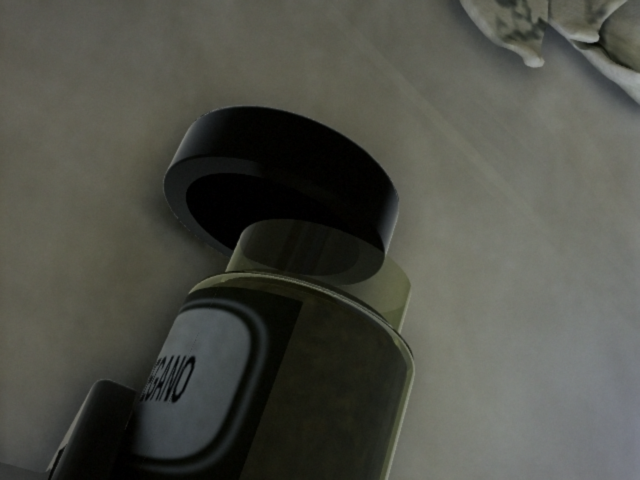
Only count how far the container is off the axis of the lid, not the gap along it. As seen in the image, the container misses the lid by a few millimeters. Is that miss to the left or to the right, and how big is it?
To the right, 12.2 mm
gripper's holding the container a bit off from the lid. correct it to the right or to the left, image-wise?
to the left
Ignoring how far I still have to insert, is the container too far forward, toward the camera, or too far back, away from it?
It's too far back.
